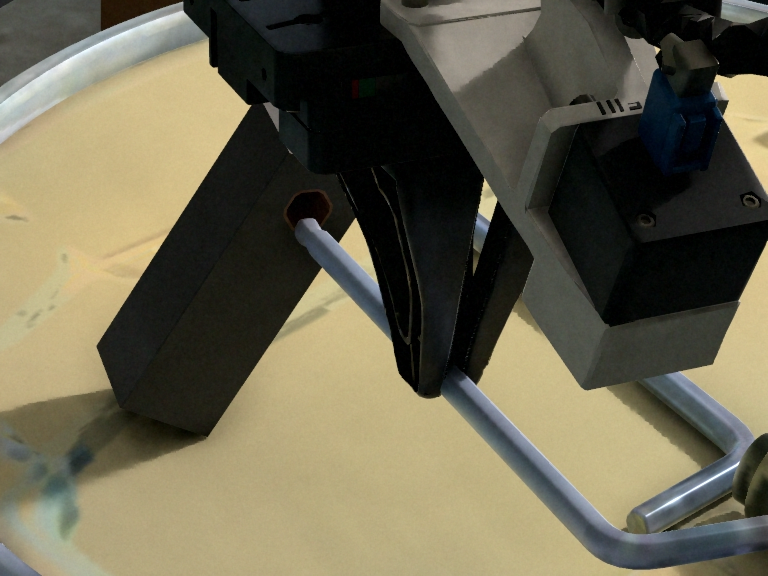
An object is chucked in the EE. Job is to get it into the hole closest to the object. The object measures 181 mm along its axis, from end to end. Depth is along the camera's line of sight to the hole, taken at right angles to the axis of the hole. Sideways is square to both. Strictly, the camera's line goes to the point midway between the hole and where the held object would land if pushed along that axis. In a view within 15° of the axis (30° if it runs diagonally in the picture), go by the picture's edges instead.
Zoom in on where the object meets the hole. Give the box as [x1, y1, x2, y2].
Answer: [240, 150, 390, 300]
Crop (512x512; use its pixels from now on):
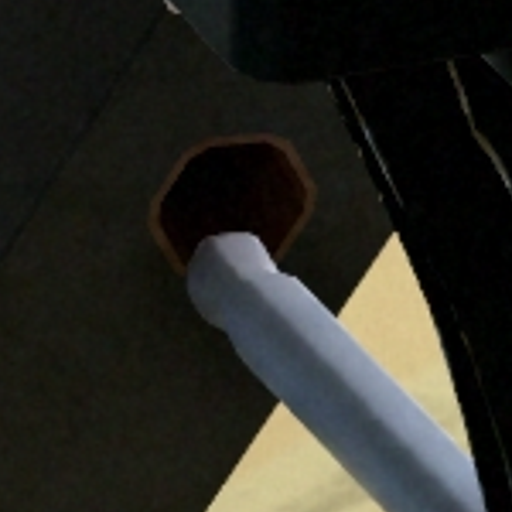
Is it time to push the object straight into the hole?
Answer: No. Swing the object's back end 9° left and 7° farther from the camera, pivoting on its leading end. Shift the object 3 mm right and 2 mm closer to the camera. Then slide it straight in.
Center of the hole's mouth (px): [232, 207]
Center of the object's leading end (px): [217, 263]
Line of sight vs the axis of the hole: 37°
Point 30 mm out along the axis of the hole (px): [348, 426]
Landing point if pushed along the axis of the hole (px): [207, 246]
